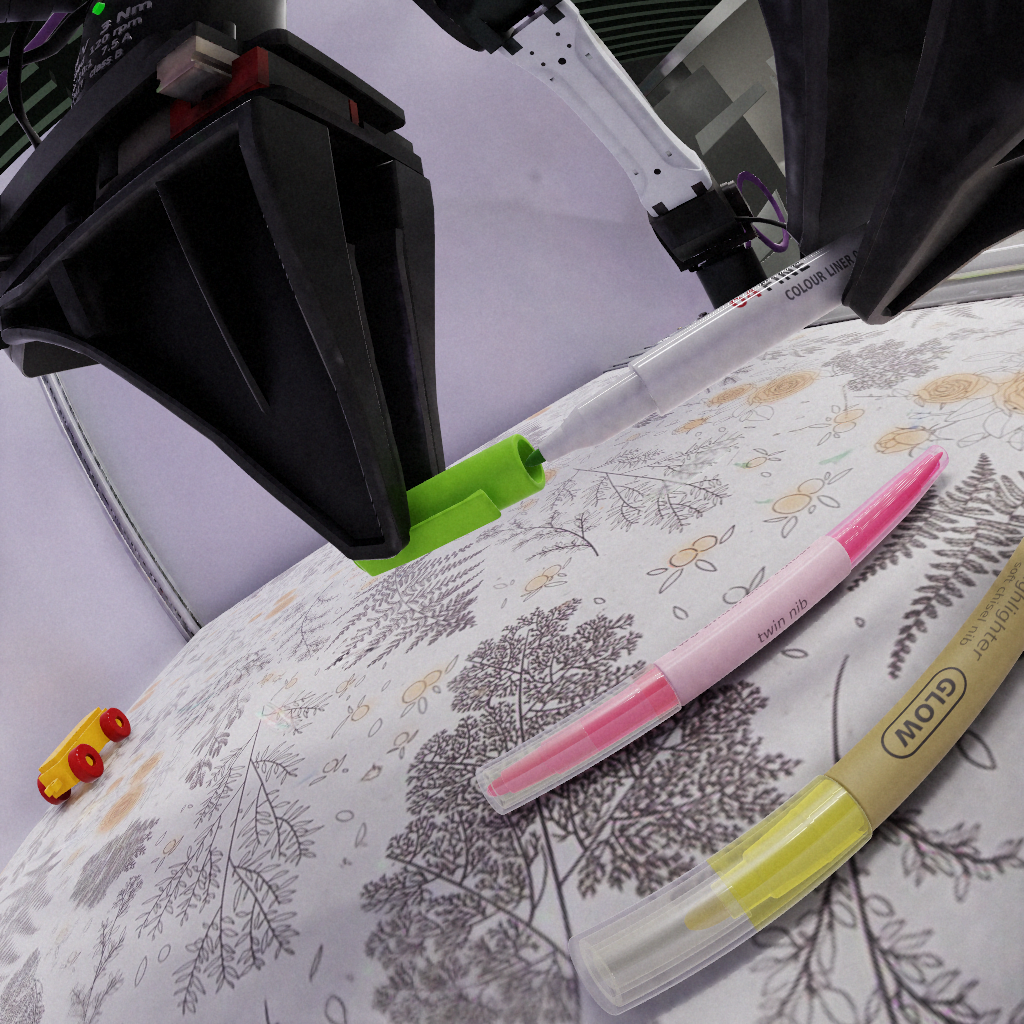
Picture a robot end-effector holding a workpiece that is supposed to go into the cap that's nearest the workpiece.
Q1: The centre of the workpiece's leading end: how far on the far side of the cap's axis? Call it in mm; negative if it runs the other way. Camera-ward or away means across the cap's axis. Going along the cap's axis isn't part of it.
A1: -5
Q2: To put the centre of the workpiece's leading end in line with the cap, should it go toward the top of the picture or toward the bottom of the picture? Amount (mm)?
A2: 0 mm
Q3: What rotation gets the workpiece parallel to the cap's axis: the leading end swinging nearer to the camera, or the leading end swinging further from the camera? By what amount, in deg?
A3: further, 9.1°
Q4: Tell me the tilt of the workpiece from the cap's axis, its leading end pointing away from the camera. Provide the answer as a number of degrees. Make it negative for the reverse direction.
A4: -9.1
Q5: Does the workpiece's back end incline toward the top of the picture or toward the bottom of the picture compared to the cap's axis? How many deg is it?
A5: up, 6.0°
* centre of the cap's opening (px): [530, 461]
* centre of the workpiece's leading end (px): [525, 465]
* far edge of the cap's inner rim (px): [536, 458]
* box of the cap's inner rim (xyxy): [517, 440, 542, 482]
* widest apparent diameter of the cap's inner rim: 47 px
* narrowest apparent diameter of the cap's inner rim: 15 px
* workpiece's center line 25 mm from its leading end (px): [651, 385]
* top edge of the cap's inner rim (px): [519, 440]
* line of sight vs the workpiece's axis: 80.5°
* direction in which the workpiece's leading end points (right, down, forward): [-0.83, 0.51, 0.23]
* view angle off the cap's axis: 72.0°
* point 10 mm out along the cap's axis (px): [579, 436]
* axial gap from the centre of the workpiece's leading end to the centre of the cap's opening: 1 mm
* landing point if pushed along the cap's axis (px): [522, 467]
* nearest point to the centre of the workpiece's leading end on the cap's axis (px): [533, 459]
